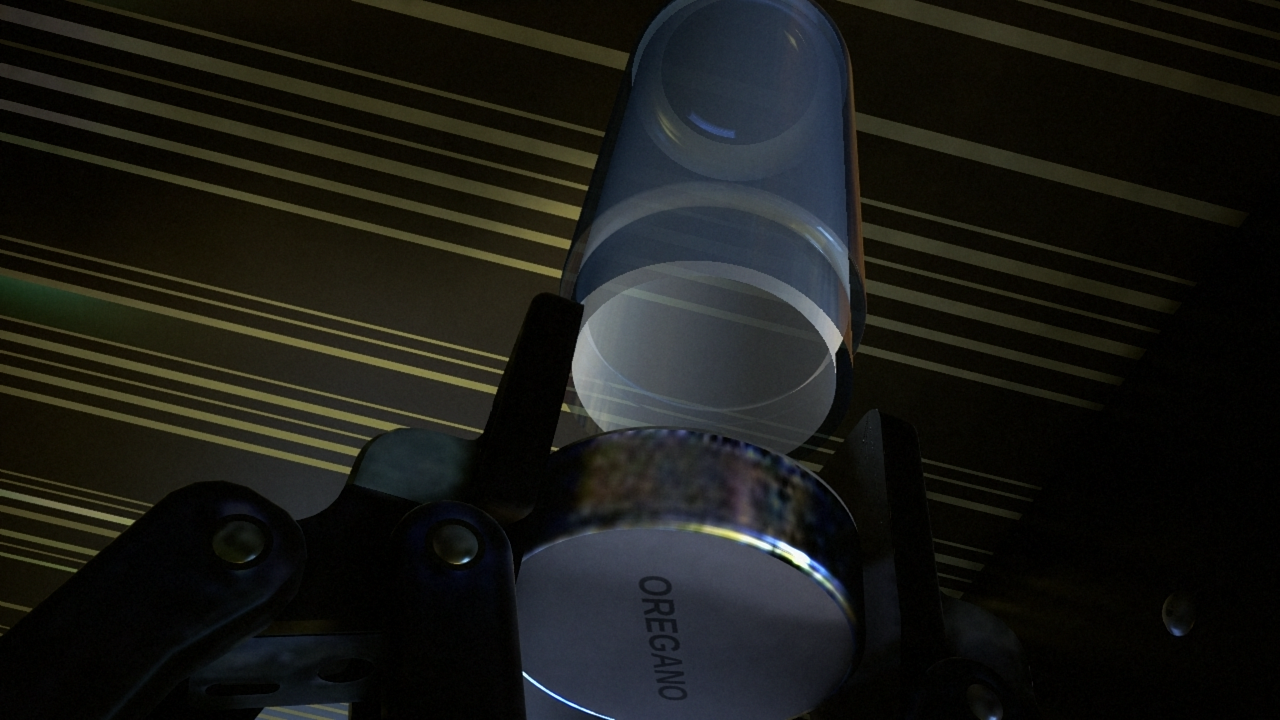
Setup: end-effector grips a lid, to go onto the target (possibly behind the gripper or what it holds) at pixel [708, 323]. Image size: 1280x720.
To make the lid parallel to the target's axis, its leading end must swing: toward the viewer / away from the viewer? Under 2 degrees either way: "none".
none

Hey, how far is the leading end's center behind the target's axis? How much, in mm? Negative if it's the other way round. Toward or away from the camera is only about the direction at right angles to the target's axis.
11.5

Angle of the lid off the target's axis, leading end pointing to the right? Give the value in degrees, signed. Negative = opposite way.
0

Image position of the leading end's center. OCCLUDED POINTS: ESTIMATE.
[680, 547]

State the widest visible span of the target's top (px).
302

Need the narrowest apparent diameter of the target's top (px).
232

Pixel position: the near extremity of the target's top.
[724, 195]

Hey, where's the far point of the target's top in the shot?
[696, 428]

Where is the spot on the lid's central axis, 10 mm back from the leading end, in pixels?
[672, 615]

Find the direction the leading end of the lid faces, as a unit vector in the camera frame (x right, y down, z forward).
[0.12, -0.67, 0.73]

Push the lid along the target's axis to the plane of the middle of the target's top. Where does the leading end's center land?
[700, 383]

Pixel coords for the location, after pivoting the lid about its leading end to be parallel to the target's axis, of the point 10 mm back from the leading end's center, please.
[672, 614]

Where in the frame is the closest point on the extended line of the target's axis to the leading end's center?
[689, 487]
